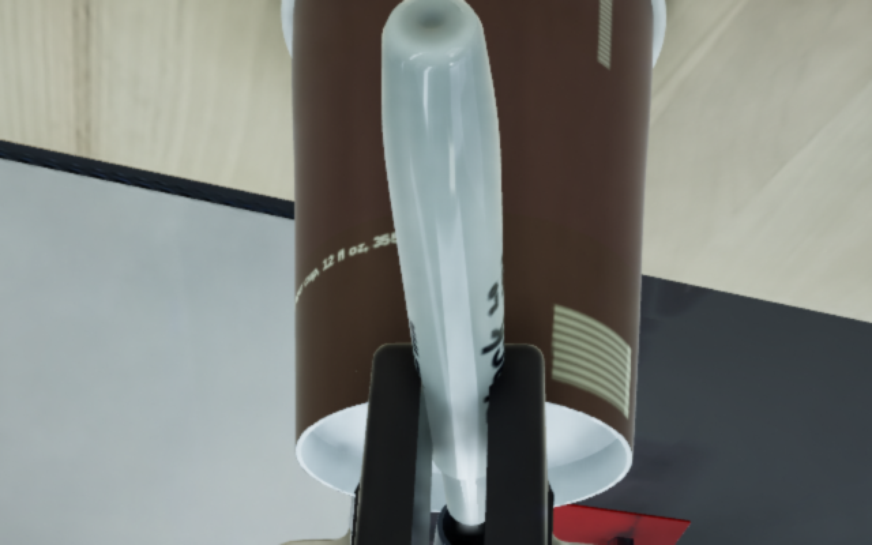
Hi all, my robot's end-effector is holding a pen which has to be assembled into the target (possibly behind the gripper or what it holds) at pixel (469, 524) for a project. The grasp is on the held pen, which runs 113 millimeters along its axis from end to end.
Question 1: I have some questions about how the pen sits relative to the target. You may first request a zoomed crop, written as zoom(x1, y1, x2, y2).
zoom(380, 395, 530, 545)
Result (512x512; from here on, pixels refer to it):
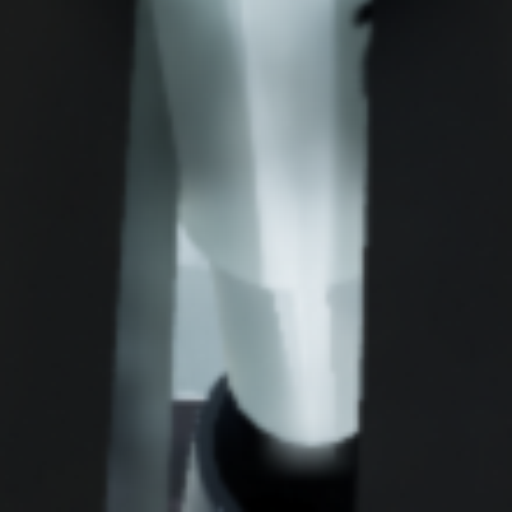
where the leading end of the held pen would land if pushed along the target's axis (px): (287, 473)
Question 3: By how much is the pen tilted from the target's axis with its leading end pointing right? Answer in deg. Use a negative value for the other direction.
5
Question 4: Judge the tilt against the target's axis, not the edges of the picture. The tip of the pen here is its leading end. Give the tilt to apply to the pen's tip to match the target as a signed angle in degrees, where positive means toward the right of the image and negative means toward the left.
-5°
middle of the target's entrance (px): (303, 443)
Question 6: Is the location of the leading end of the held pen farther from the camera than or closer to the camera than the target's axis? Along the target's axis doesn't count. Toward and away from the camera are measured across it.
closer
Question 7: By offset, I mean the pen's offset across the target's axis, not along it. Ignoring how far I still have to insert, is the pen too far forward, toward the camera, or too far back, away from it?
It's too far forward.
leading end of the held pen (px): (312, 358)
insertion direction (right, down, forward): [-0.04, 0.52, 0.85]
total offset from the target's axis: 1.9 mm
